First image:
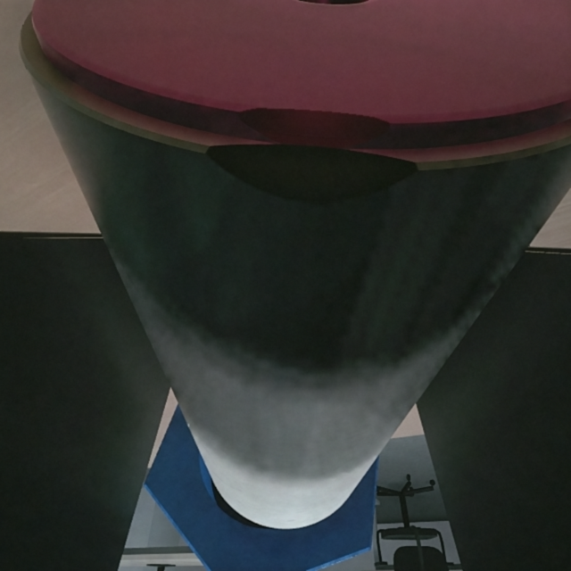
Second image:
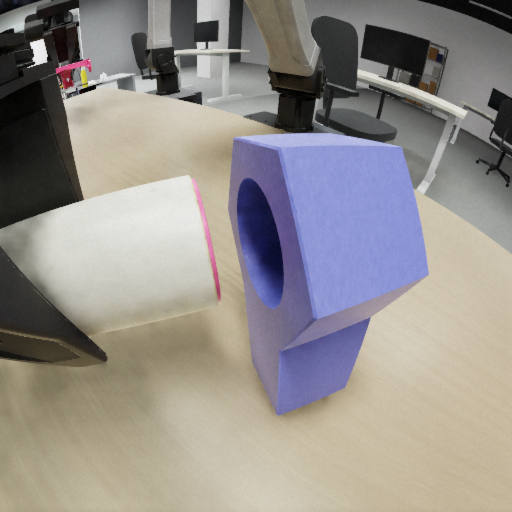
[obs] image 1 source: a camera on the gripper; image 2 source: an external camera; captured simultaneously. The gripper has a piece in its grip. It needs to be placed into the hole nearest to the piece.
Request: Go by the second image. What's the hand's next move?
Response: Shift the piece 4.6 mm down in the image and 1.5 mm towards the camera. Then guide it straight in.
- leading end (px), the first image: [285, 438]
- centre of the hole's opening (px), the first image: [270, 446]
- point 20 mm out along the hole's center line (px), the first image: [269, 424]
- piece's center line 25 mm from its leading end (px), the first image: [288, 401]
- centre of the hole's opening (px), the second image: [255, 244]
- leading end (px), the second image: [205, 240]
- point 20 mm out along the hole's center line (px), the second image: [196, 256]
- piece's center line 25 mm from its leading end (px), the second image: [130, 257]
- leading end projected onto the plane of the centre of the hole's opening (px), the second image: [252, 230]
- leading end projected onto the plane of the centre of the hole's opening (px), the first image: [284, 453]
